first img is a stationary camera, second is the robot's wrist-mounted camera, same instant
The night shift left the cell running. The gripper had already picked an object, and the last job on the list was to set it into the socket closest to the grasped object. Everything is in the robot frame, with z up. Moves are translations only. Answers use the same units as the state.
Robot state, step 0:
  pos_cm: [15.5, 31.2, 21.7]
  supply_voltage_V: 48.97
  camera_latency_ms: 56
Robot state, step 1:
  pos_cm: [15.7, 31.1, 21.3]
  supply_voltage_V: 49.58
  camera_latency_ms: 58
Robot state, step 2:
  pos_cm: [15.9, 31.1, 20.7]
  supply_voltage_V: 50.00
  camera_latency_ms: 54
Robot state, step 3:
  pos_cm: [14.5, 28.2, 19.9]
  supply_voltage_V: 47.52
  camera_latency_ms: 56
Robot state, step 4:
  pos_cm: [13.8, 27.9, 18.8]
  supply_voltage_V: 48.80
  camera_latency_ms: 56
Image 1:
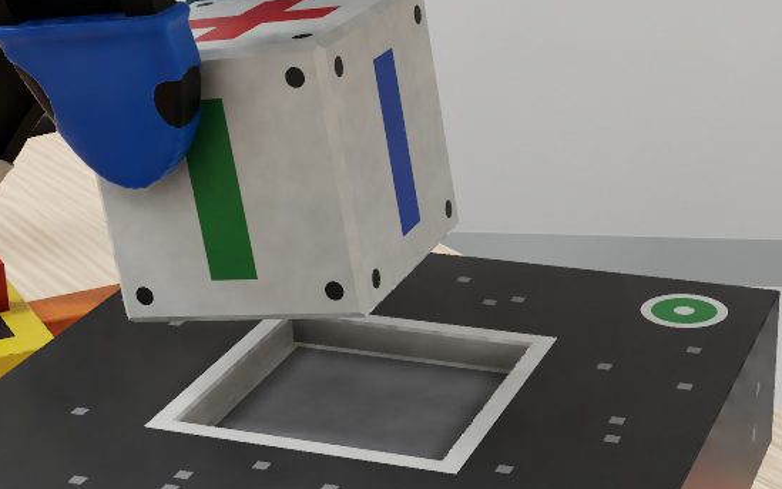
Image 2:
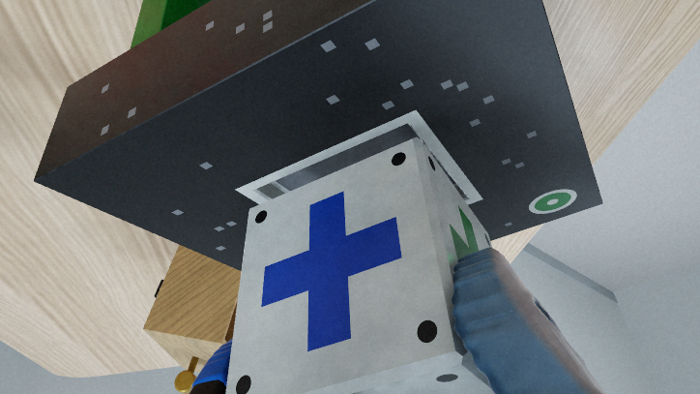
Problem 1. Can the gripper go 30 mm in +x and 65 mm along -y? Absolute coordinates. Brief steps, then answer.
Now at [13.8, 27.9, 18.8]
Move by [3.0, -6.5, 0.0]
x: 13.8 + 3.0 = 16.8
y: 27.9 - 6.5 = 21.4
z: 18.8 + 0.0 = 18.8
Answer: [16.8, 21.4, 18.8]
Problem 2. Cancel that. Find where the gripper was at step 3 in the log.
[14.5, 28.2, 19.9]
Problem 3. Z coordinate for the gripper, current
18.8
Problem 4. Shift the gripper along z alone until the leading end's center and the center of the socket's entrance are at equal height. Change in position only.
[0.0, 0.0, -1.7]
